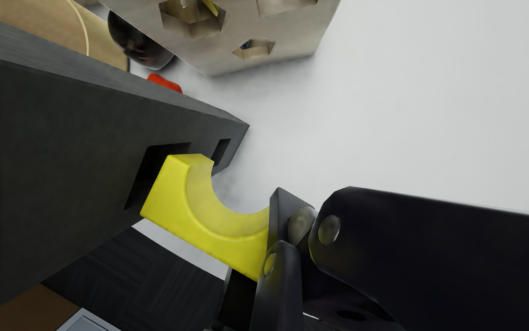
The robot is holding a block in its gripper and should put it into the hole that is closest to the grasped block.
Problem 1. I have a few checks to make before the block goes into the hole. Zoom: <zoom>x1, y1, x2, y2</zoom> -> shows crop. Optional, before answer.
<zoom>100, 100, 310, 310</zoom>
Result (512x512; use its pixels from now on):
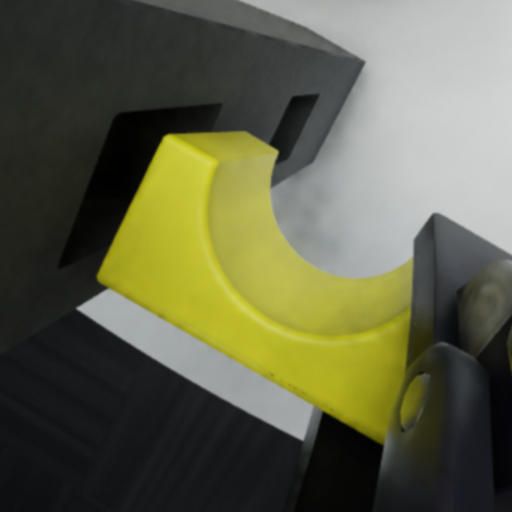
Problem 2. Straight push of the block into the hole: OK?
No. Twist the block 6° counterclockwise, as seen from its back end. Then guide it straight in.
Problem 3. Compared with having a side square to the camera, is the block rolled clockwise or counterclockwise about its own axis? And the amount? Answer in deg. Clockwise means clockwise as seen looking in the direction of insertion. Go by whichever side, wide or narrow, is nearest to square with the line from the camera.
24° counterclockwise
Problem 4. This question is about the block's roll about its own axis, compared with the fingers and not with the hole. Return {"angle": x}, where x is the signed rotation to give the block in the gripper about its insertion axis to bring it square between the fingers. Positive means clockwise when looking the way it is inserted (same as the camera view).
{"angle": -12}
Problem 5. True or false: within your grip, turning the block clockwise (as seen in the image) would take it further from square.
True
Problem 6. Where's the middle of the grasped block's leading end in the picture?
[179, 193]
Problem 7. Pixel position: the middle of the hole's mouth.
[152, 175]
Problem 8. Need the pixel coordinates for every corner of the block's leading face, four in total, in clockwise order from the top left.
[162, 130], [245, 129], [190, 235], [87, 283]
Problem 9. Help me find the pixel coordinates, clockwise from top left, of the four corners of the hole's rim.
[116, 112], [226, 102], [174, 214], [51, 275]
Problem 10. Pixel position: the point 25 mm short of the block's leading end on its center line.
[286, 254]
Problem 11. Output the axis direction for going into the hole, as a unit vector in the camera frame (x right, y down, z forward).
[-0.87, -0.50, 0.00]
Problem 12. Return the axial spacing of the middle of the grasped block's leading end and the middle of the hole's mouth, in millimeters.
6
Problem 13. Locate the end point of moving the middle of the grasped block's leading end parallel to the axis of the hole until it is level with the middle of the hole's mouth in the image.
[152, 177]
